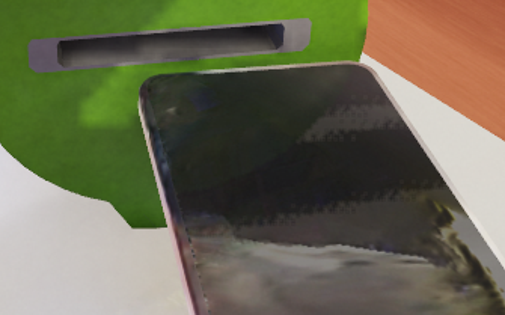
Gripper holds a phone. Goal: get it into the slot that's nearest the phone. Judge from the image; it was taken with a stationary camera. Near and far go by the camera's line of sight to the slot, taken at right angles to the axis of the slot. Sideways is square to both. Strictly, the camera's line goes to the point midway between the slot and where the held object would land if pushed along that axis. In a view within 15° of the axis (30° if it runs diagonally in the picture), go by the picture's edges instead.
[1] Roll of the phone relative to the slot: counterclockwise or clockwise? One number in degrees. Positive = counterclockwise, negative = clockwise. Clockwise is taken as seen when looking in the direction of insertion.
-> -1
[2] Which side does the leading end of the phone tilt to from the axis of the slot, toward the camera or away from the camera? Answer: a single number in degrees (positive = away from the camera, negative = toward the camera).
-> 1
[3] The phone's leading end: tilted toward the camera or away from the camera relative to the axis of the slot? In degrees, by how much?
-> Away, 1°
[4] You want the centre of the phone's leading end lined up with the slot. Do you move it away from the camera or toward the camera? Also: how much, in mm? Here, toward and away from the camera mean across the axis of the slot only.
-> Toward, 9.6 mm
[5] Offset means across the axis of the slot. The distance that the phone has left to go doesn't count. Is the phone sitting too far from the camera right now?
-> Yes
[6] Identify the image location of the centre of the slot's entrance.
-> [172, 45]
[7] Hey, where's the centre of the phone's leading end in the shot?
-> [253, 77]
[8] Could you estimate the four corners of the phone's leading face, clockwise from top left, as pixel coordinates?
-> [147, 72], [357, 58], [353, 82], [147, 97]
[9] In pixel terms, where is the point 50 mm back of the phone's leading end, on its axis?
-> [300, 179]
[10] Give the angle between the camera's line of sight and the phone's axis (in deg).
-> 37°
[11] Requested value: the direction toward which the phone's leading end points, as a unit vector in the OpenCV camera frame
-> [-0.14, -0.43, 0.89]
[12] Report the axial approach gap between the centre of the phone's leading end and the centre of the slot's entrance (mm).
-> 20.2 mm
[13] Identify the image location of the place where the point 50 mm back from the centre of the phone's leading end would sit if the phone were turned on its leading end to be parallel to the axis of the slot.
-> [302, 180]
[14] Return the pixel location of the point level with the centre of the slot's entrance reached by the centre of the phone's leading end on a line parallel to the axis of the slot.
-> [237, 44]
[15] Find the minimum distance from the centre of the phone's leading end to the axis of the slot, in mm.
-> 22.2 mm
